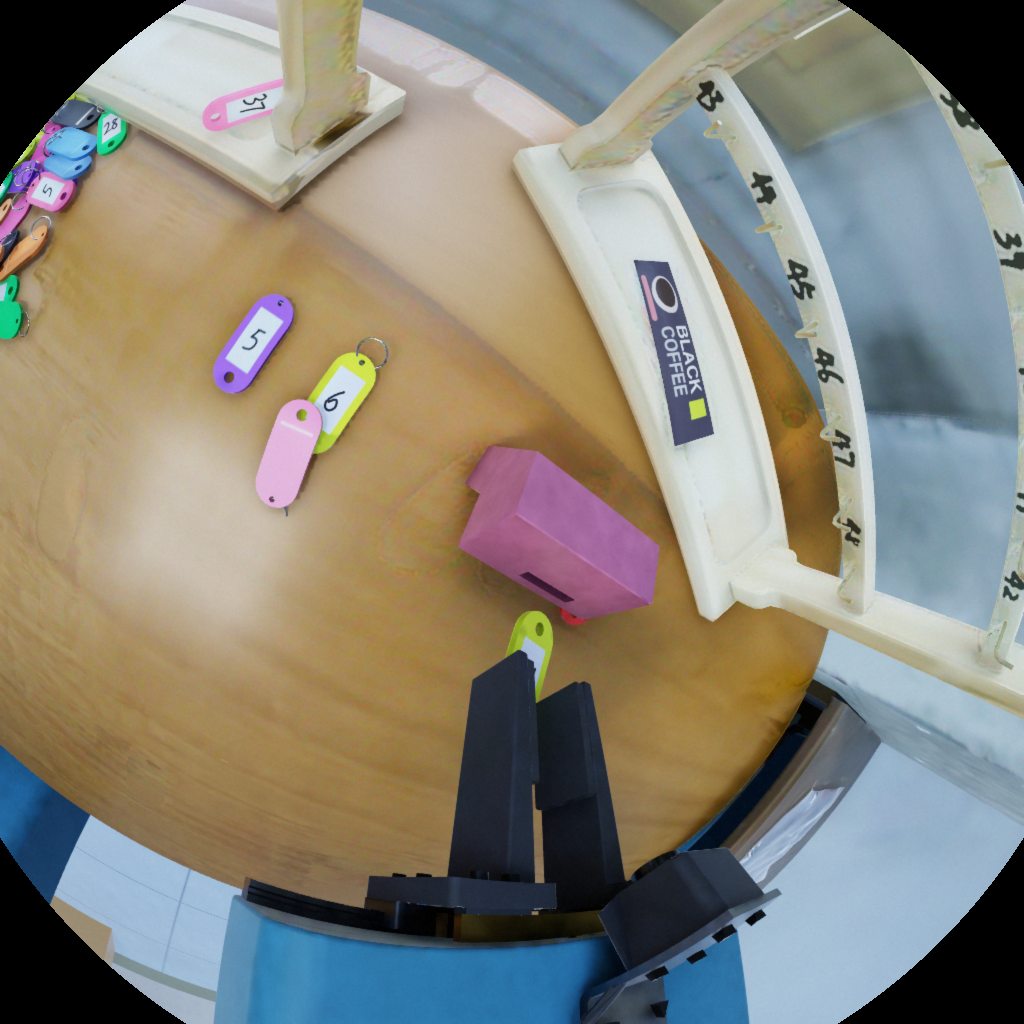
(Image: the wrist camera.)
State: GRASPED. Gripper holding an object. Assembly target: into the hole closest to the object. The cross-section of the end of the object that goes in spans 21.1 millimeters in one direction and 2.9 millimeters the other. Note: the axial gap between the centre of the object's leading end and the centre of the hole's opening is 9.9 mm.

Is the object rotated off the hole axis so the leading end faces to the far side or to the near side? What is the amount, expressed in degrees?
far side, 1 degree
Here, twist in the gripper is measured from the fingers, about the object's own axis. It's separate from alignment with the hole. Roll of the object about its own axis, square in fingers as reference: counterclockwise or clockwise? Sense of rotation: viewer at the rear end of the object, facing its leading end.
clockwise
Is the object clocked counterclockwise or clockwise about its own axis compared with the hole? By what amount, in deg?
clockwise, 17 degrees
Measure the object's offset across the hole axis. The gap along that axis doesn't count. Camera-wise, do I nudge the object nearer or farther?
nearer
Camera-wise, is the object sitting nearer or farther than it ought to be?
farther
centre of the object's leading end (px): x=540, y=614
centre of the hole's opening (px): x=547, y=588
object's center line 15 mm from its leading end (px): x=530, y=650
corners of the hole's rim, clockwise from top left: x=518, y=575, x=528, y=571, x=575, y=600, x=565, y=602
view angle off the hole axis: 65 degrees
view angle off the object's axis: 68 degrees
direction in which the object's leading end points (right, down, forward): [0.27, -0.78, 0.57]
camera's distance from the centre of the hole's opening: 16.1 cm
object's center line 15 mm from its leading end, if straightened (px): x=530, y=650
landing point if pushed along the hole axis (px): x=547, y=591
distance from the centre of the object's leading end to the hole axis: 3 mm
